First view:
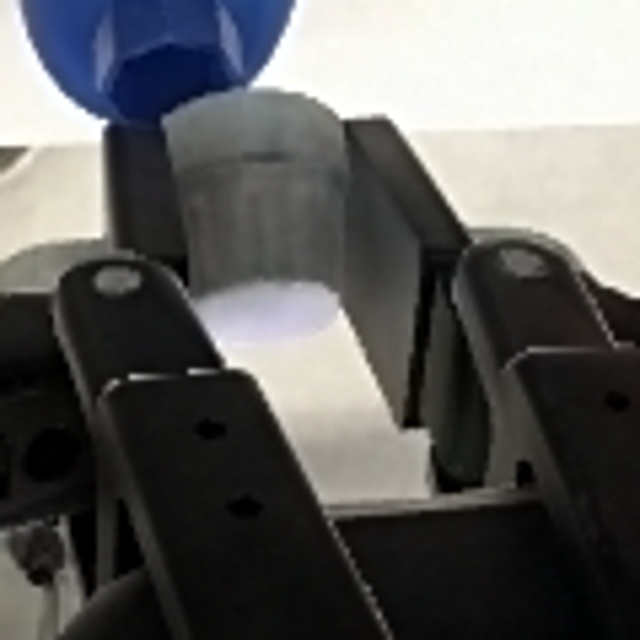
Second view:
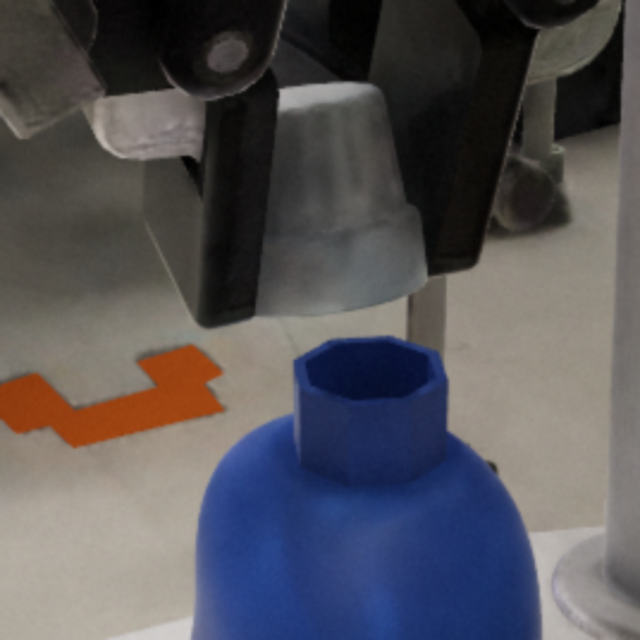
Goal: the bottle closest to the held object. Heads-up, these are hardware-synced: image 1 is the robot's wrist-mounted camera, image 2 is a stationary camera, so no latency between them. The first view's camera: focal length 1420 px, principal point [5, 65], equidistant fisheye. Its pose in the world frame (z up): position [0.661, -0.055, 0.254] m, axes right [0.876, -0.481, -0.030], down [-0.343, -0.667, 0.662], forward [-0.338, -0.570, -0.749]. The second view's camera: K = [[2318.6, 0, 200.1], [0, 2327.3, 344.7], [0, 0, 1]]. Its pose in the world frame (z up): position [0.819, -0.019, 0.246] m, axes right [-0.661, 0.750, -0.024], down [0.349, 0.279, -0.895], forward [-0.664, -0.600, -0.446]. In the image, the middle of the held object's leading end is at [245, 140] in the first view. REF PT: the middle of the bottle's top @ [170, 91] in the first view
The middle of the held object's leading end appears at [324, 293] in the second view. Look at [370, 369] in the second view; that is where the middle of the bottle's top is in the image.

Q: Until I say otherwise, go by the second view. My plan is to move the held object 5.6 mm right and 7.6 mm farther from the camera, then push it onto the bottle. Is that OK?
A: Not yet. Tilt the held object's tail end 7.5 deg right and 12.6 deg closer to the camera, pivoting on its leading end. Then make that move, and push it straight on.
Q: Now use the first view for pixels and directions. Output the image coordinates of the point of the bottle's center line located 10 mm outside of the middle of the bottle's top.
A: [174, 145]
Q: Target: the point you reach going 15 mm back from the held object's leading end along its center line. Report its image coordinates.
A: [257, 250]
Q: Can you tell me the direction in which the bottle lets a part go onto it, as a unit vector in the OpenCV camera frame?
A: [0.03, -0.66, 0.75]
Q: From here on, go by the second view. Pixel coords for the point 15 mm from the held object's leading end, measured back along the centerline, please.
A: [307, 168]
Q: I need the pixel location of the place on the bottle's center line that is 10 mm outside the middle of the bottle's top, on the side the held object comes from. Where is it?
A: [371, 295]
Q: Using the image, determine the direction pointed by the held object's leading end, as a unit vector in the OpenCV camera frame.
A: [0.14, 0.96, 0.23]
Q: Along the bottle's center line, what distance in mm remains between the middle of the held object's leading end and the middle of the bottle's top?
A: 13.9 mm
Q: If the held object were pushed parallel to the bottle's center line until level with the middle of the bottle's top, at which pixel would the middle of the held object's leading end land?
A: [324, 398]
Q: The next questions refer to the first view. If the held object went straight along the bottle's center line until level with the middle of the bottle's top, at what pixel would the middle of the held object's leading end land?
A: [235, 65]
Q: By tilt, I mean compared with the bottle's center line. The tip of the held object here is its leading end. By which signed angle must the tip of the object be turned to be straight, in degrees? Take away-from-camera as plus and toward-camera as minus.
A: +14.6°
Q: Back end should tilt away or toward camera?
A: toward
